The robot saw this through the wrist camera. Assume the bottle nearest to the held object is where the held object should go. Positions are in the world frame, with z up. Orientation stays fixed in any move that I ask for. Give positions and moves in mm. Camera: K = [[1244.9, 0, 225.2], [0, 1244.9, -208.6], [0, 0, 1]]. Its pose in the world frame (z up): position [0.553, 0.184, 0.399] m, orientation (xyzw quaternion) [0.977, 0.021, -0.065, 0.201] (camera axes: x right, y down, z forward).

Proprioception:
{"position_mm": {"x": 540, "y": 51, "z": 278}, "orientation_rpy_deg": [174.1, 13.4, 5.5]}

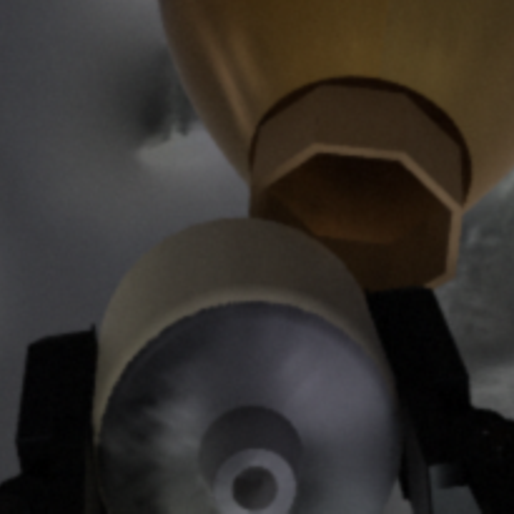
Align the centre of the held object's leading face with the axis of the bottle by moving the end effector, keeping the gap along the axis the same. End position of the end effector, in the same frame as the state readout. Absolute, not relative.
{"x": 554, "y": 61, "z": 278}
